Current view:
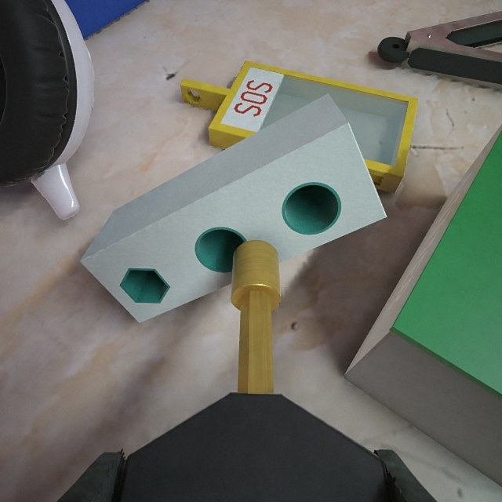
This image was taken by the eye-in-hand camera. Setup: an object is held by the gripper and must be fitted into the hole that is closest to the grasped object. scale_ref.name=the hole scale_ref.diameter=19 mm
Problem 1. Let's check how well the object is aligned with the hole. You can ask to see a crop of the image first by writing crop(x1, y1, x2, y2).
crop(100, 190, 370, 460)
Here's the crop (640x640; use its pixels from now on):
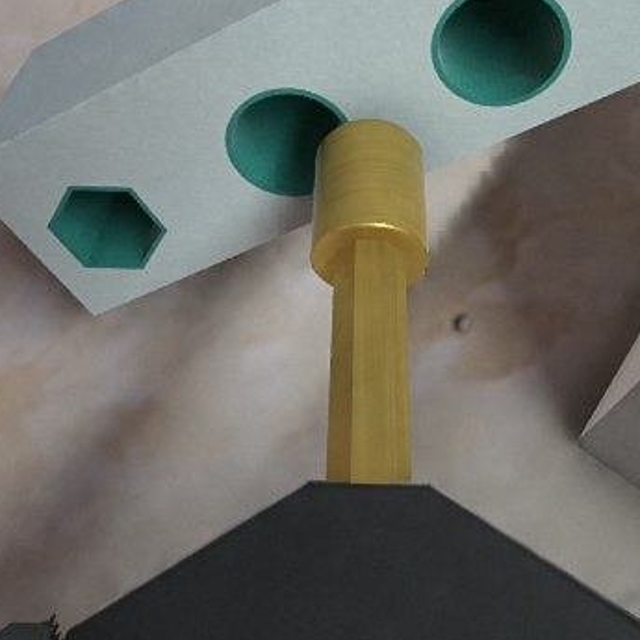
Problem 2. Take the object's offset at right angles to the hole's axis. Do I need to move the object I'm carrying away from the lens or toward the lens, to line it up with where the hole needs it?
I need to move it away from the lens.
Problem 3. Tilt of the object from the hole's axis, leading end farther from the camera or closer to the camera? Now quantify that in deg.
12° closer
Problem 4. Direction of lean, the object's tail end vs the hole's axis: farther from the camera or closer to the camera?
farther
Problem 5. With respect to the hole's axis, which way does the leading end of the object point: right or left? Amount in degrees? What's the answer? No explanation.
1° left
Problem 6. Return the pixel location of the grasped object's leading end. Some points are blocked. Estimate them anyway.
(370, 150)
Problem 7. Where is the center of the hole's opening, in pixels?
(290, 144)
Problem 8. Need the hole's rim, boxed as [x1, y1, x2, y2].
[231, 93, 348, 191]
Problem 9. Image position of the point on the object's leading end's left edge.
(318, 147)
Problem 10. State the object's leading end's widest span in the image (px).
102
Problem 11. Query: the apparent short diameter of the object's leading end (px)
71
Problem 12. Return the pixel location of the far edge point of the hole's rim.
(287, 191)
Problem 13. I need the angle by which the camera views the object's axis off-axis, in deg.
46
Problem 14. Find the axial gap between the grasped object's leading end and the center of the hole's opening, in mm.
2.0
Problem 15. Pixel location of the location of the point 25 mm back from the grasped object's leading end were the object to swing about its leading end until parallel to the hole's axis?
(368, 253)
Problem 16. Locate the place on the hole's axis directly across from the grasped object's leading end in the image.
(289, 151)
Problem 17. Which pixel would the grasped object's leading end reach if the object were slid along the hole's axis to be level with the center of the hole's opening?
(370, 143)
